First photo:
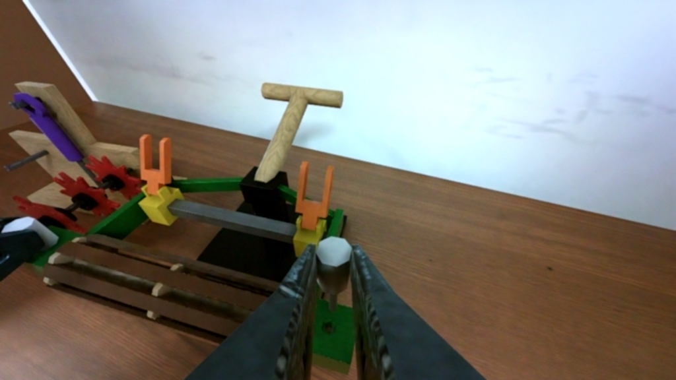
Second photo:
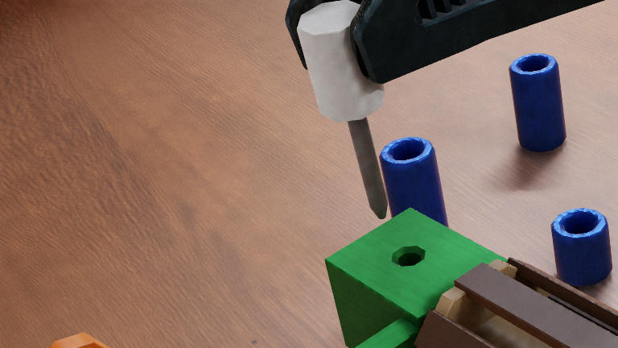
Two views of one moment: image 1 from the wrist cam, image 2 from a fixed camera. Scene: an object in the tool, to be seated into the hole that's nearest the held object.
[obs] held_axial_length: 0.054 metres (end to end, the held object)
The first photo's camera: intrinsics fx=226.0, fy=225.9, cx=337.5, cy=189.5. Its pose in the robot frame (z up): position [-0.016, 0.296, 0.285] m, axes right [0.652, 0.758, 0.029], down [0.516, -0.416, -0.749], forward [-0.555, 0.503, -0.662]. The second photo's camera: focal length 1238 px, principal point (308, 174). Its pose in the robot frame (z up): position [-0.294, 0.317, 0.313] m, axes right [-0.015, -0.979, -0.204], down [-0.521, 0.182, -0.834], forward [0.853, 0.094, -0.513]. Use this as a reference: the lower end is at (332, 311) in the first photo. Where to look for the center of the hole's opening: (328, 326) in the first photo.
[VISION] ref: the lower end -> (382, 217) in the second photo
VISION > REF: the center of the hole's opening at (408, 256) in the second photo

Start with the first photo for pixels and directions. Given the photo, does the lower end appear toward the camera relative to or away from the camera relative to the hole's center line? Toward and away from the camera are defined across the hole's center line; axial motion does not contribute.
Away
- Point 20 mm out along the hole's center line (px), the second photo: (394, 187)
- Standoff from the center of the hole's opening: 13.2 mm
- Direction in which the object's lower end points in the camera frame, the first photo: [-0.02, 0.79, 0.62]
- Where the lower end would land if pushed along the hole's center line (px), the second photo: (392, 262)
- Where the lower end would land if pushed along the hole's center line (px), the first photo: (332, 319)
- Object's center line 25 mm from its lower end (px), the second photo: (359, 130)
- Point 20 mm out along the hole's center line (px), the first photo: (328, 313)
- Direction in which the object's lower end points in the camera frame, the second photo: [0.24, 0.80, 0.55]

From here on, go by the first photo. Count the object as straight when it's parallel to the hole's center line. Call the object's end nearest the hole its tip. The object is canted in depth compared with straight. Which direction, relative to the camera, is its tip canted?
Toward the camera
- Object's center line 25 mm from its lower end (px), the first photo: (333, 287)
